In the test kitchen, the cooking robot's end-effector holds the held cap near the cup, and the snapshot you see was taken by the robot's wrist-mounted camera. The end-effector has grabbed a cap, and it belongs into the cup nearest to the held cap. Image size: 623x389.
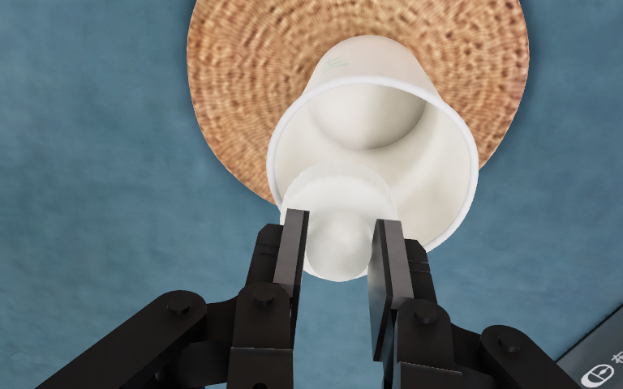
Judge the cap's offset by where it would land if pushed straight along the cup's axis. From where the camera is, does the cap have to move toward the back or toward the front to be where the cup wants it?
front
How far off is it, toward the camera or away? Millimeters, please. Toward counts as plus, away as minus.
-7.9 mm
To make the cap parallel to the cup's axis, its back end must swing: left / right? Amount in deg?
Left, 1.2°
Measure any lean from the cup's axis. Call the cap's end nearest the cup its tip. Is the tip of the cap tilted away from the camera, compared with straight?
Yes
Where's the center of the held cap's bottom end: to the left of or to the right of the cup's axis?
Left
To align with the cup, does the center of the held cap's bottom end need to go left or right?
Right
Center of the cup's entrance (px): [369, 180]
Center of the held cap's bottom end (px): [338, 213]
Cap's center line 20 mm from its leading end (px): [338, 241]
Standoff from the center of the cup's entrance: 8.6 mm
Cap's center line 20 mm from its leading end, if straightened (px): [337, 248]
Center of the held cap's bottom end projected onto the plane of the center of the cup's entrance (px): [338, 200]
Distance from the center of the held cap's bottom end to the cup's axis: 13.3 mm
